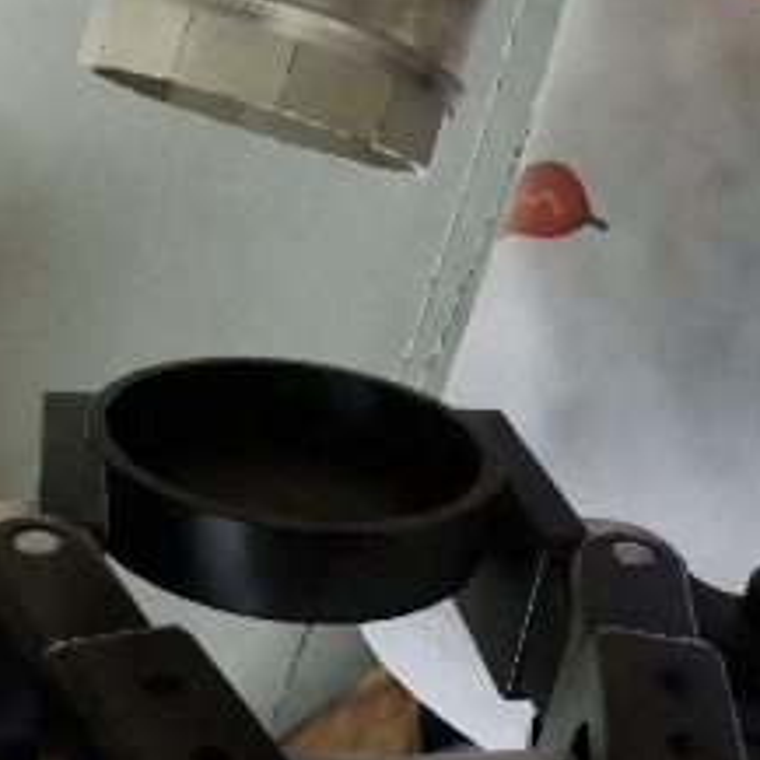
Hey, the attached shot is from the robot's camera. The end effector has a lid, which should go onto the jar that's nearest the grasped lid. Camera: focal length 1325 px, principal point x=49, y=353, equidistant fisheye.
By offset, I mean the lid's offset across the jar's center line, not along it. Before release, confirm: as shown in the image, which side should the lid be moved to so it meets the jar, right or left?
Left
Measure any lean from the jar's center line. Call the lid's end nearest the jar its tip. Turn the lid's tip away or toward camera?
away
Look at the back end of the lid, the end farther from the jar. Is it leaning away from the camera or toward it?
Away
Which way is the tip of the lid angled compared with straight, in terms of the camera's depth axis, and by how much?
Toward the camera, 15°
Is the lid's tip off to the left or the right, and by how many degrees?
The left, 10°
